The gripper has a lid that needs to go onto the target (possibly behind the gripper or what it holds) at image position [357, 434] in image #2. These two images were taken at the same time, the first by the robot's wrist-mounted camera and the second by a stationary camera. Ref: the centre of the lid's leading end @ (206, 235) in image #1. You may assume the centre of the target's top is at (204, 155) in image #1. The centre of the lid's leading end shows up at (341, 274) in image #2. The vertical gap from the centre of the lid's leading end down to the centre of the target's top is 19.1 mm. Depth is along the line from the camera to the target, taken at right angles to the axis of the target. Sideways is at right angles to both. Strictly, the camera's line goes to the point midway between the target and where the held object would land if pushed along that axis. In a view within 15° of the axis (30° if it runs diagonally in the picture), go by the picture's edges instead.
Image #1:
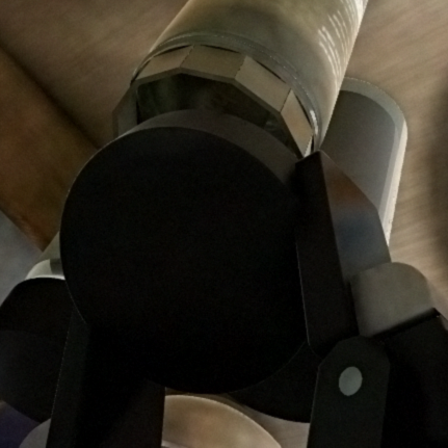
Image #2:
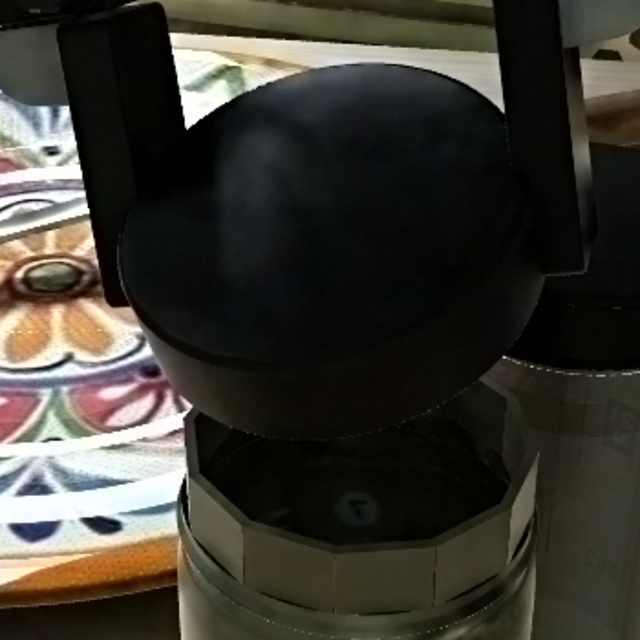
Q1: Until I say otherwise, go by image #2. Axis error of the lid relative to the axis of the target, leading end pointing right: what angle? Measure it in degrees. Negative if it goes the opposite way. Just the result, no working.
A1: +14
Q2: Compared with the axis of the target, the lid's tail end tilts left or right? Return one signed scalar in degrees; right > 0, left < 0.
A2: -14
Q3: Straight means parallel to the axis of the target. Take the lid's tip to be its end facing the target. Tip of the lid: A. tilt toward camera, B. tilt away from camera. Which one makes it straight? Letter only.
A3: A
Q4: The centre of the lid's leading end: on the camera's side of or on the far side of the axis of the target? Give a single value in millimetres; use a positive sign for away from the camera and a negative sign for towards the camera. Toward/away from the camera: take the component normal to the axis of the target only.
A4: +7.6
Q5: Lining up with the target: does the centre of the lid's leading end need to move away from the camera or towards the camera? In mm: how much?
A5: 7.6 mm towards
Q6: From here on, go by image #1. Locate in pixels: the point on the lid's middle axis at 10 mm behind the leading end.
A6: (186, 257)
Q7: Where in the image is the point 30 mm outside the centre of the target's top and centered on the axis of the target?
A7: (148, 256)
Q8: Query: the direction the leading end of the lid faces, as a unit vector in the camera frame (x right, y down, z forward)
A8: [0.29, -0.15, 0.95]
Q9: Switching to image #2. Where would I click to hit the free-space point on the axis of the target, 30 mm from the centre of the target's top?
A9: (361, 229)
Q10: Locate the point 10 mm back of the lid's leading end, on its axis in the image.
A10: (321, 219)
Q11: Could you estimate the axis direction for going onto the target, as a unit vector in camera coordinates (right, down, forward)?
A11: [0.03, 0.86, 0.51]
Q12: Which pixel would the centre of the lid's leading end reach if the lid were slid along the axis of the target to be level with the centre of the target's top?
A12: (339, 398)
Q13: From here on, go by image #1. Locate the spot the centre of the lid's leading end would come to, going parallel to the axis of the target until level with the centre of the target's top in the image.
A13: (235, 173)
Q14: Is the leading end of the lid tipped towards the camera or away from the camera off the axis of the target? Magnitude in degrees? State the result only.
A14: 19° away
